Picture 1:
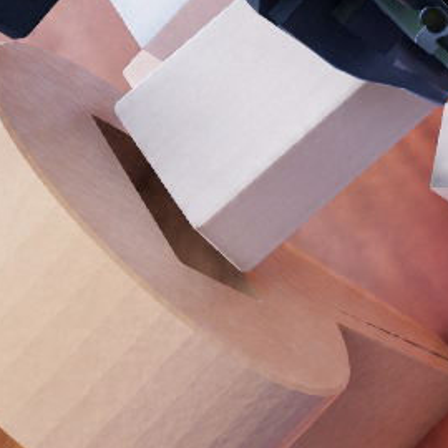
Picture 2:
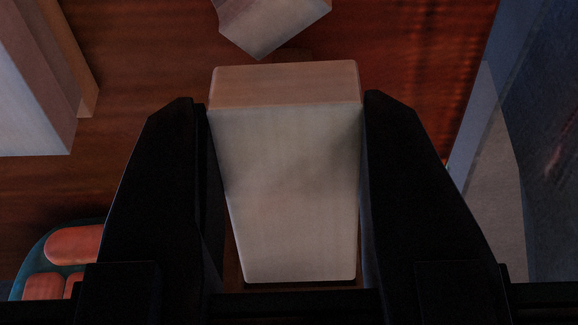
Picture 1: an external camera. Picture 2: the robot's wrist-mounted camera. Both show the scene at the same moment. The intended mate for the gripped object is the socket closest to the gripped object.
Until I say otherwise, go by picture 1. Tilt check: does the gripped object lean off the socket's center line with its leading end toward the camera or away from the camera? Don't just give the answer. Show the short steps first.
If it were straight, the gripped object would be seen about 75° from end-on
It's seen about 84° from end-on
Its back end leans 84 - 75 = 9° away from the camera, so its leading end points toward the camera
Answer: Toward
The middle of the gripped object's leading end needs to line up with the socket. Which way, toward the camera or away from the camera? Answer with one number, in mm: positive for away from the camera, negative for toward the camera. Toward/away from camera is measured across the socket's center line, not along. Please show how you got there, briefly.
Picture 1: leading end at (175, 189), socket at (174, 205)
Picture 2: leading end at (299, 259), socket at (298, 255)
Let g be the gap along the axis, d the offset away from picture 1's camera, and s the offset to the right in picture 1
s ≈ -1.4 mm
In picture 1 it looks 1.8 mm out along the axis: 0.97 g + 0.26 d = 1.8
In picture 2 it looks 0.2 mm across the axis (right is positive): -0.68 d + 0.73 s = 0.2
Solving: g = 2.3 mm, d = -1.8 mm
Answer: +1.8
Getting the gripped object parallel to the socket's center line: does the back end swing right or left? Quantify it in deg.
Left, 6 degrees
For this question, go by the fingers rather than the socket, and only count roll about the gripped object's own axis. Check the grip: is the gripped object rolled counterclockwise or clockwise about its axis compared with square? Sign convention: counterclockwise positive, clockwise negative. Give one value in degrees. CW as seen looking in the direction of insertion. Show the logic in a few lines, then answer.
Across its leading end, its midline runs from (135, 130) to (220, 254)
Square in the fingers, that would run from (134, 130) to (220, 255)
So it's rolled about 0°
Answer: 0
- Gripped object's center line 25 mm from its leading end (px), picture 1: (305, 76)
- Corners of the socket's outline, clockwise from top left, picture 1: (89, 112), (168, 157), (264, 304), (180, 262)
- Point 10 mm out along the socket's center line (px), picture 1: (219, 156)
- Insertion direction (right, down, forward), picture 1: [-0.67, 0.73, 0.10]
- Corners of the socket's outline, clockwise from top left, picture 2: (239, 227), (355, 223), (362, 285), (237, 289)
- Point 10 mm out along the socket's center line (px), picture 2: (297, 240)
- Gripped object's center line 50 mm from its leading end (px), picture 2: (287, 125)
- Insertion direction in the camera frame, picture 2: [0.04, 0.56, 0.83]
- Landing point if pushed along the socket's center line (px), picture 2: (299, 263)
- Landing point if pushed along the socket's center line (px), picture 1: (164, 201)
